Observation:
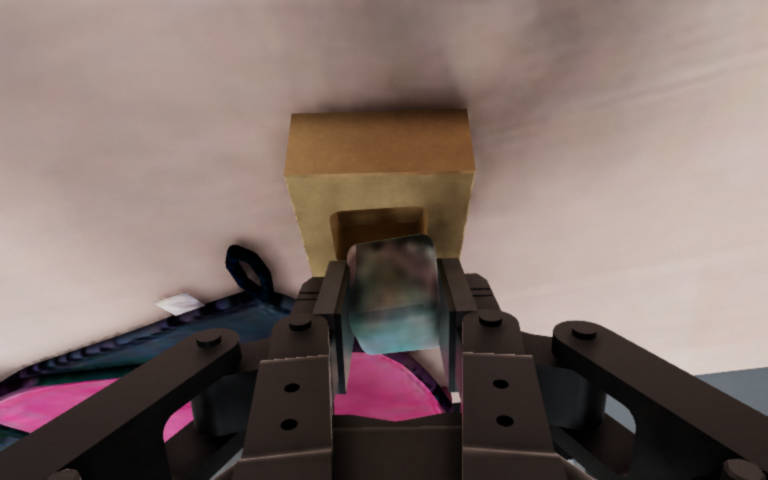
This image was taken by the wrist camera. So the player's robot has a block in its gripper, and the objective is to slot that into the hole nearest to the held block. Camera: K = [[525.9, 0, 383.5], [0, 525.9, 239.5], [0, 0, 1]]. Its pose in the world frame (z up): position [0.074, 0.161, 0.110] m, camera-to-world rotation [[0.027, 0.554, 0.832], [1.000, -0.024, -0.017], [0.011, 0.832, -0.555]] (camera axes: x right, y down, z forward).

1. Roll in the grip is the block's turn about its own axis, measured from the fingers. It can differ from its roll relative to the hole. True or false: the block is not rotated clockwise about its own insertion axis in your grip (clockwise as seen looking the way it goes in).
True

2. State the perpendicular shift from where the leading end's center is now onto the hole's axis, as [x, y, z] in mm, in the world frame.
[-8.0, -4.5, 0.0]

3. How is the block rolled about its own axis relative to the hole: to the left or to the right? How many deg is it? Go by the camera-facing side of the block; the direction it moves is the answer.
Left, 9°

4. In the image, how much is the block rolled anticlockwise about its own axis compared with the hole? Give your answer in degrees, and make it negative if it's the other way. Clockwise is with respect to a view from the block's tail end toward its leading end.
9

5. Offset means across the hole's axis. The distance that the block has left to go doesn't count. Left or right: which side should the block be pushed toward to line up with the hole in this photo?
left

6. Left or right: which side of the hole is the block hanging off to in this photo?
right

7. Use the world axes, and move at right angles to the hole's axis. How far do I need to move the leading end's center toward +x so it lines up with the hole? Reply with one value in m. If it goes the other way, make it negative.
-0.0080

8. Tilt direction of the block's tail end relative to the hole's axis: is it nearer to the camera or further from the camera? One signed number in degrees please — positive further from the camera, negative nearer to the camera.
-3

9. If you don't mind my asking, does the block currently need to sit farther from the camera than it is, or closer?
closer

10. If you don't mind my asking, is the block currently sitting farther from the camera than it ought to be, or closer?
farther

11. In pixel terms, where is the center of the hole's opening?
x=379, y=237

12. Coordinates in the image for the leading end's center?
x=395, y=259

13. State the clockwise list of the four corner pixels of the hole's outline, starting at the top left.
x=326, y=208, x=429, y=205, x=425, y=262, x=337, y=264

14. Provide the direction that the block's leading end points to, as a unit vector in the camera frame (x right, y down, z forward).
[-0.01, -0.80, 0.60]

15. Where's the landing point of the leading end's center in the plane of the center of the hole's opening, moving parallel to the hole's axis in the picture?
x=394, y=251

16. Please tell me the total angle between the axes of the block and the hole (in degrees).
3°
